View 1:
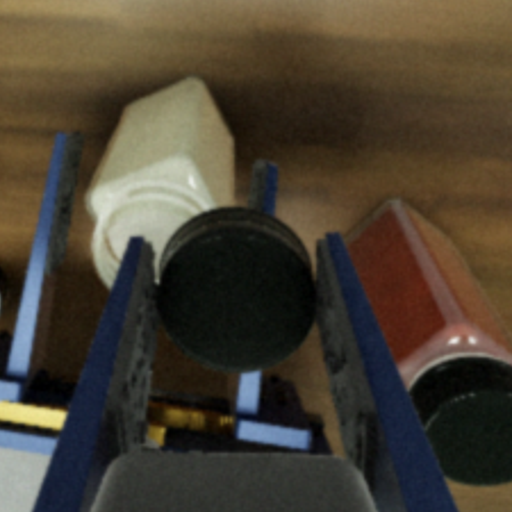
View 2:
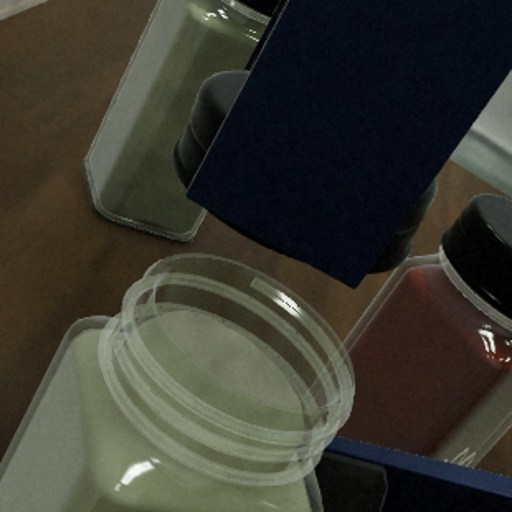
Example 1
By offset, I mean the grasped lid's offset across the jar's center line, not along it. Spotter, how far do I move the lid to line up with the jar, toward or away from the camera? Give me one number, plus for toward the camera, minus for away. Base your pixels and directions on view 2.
+23.4 mm
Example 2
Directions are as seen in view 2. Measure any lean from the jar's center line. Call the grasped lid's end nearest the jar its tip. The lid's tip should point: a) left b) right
a
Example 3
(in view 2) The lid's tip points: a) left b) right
b
